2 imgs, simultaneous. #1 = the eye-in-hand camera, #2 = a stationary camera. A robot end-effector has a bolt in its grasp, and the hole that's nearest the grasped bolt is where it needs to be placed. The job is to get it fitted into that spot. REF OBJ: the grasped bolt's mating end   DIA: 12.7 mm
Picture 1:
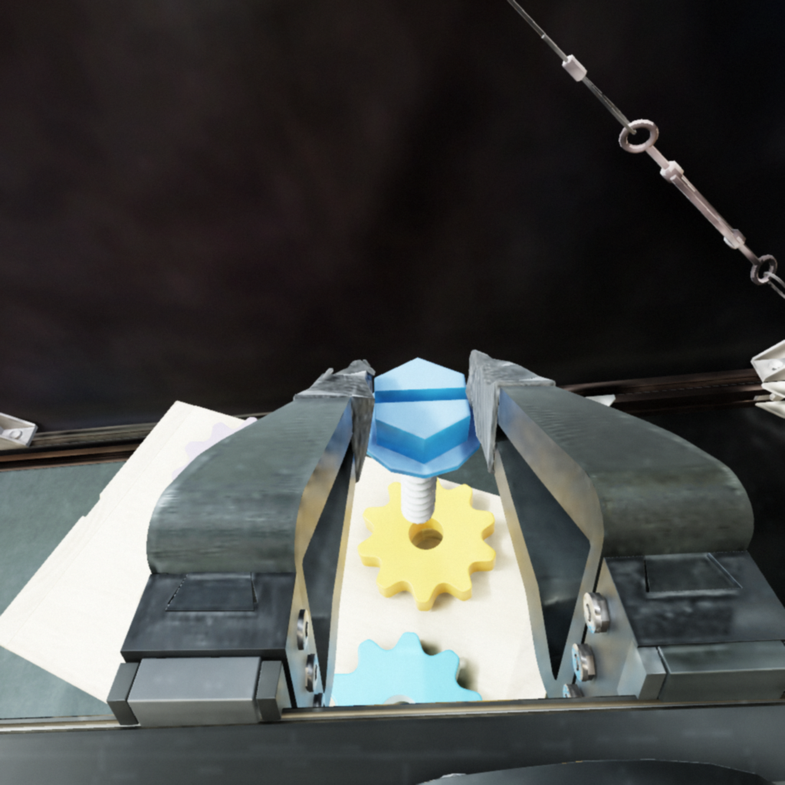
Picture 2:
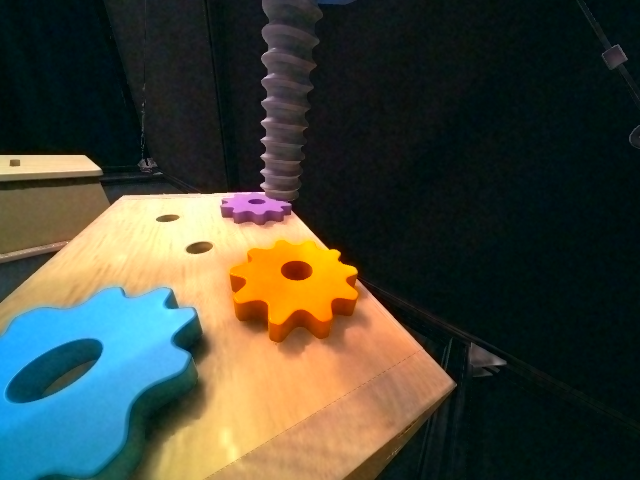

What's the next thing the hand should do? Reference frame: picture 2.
Swing the bolt's top 4° left and 4° farther from the camera, pivoting on its bottom. Shift the bolt 6.2 mm right and 5.0 mm farther from the camera. Then push it straight in.

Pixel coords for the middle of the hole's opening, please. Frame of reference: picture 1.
(426, 533)

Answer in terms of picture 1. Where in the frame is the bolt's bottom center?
(418, 508)

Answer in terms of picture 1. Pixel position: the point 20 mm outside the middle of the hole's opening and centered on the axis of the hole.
(422, 507)

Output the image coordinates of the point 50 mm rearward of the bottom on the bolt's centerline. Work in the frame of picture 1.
(420, 416)

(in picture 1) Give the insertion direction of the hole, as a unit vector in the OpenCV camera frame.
[0.11, 0.65, 0.75]

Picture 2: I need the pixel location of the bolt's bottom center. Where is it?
(282, 195)

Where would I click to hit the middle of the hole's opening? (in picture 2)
(297, 269)

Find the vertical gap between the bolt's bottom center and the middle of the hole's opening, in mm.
33.3 mm

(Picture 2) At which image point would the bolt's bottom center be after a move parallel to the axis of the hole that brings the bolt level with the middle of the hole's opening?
(281, 277)

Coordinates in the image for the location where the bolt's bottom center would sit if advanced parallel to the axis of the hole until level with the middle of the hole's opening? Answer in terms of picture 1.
(425, 552)

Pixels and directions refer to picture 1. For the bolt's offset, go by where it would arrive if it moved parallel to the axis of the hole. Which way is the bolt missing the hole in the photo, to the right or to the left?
It's missing it to the left.

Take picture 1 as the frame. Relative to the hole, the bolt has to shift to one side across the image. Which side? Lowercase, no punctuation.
right
